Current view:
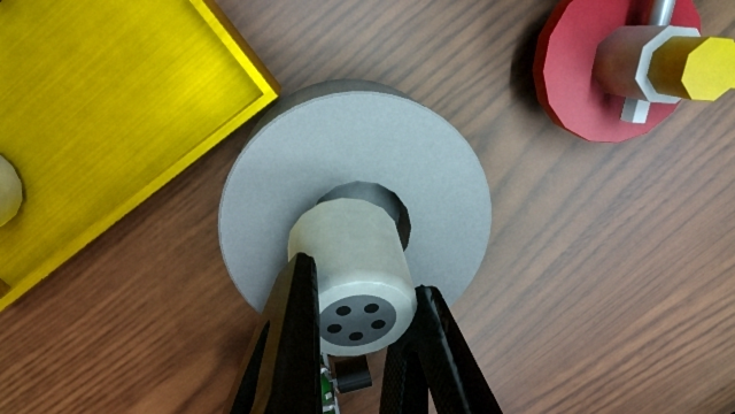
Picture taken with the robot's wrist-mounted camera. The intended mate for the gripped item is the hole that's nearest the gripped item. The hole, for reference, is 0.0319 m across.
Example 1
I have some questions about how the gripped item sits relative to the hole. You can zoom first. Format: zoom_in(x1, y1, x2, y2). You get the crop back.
zoom_in(220, 60, 500, 340)
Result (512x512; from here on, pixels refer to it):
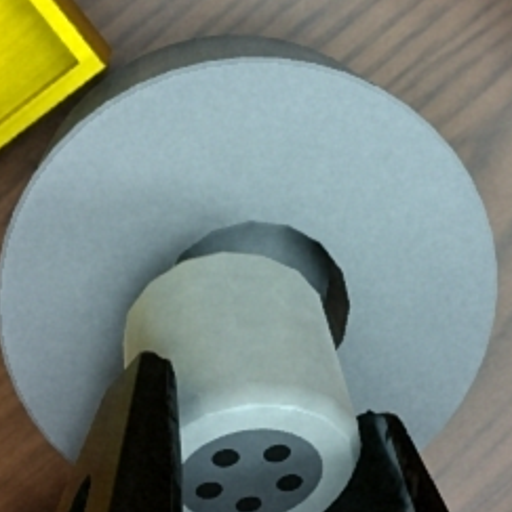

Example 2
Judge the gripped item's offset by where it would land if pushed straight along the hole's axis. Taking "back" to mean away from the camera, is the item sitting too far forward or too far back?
too far forward

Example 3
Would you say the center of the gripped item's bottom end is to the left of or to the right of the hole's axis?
Left

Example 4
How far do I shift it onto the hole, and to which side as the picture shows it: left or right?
5 mm to the right

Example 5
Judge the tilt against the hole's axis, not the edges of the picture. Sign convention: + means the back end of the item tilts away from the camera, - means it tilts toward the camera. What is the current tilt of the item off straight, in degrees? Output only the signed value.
+19

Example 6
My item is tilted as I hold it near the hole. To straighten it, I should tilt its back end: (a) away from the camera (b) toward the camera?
b
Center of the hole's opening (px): (254, 313)
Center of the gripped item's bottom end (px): (223, 321)
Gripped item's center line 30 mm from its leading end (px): (250, 478)
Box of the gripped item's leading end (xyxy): [128, 247, 315, 387]
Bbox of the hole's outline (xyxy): [156, 220, 350, 399]
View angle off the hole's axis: 23°
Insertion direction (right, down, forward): [-0.12, -0.34, 0.93]
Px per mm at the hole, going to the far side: 5.5
